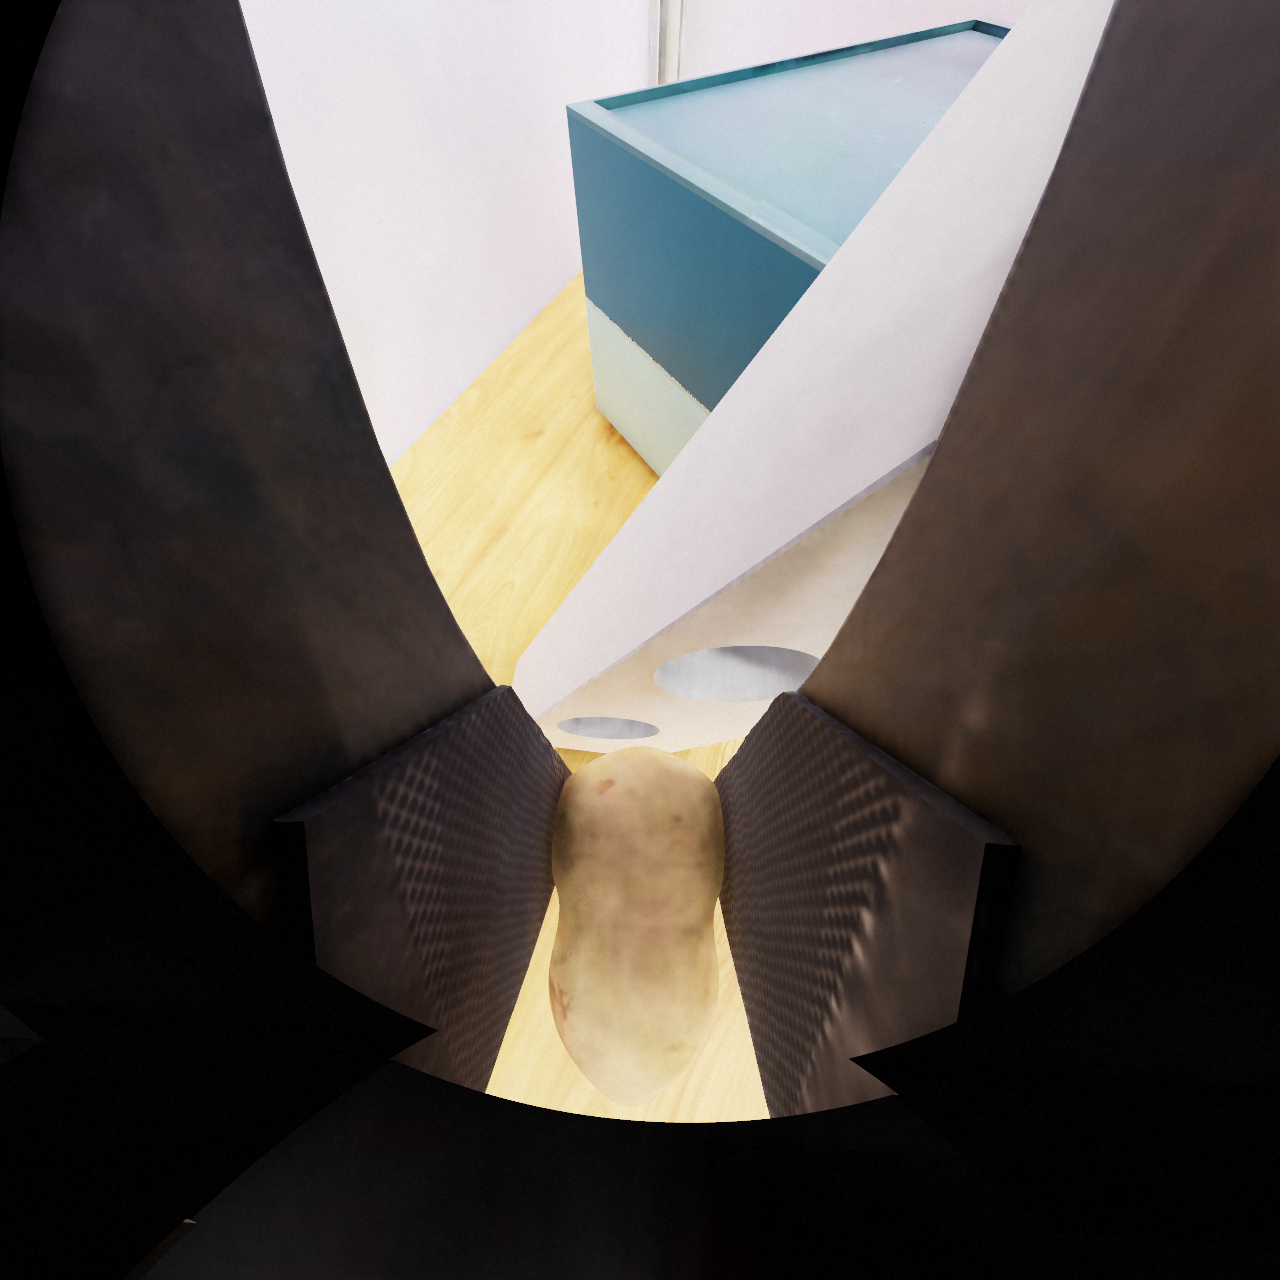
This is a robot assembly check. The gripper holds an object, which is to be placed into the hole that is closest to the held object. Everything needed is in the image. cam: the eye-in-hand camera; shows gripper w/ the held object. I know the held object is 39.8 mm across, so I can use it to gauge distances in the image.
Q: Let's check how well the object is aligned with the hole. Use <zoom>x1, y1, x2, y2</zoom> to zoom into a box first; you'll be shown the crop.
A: <zoom>360, 510, 1110, 1260</zoom>
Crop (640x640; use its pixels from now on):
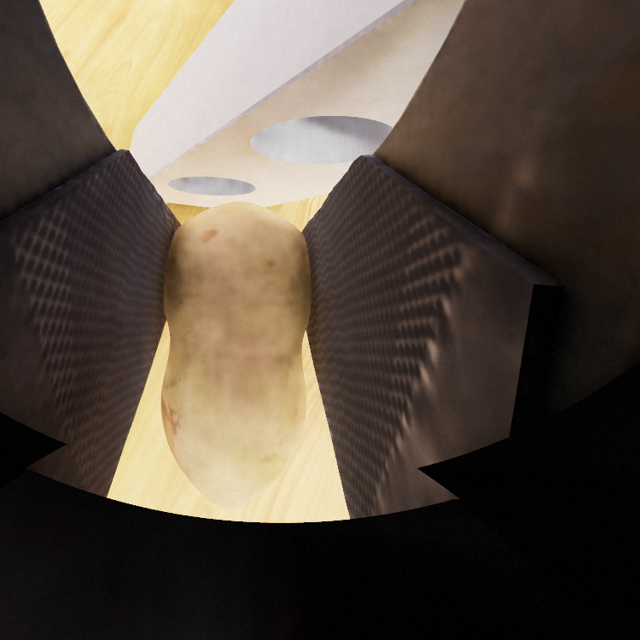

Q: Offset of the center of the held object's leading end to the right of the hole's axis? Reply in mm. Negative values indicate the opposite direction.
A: -22.6

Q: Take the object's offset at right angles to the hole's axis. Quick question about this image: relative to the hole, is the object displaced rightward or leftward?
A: It's displaced leftward.
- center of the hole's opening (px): [321, 144]
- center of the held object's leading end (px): [241, 202]
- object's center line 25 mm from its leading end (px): [237, 307]
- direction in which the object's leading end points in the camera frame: [0.04, -0.91, 0.42]
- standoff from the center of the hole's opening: 16.9 mm
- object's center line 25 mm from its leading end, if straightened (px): [237, 307]
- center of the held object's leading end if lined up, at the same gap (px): [325, 204]
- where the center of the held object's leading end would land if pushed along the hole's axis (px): [243, 144]
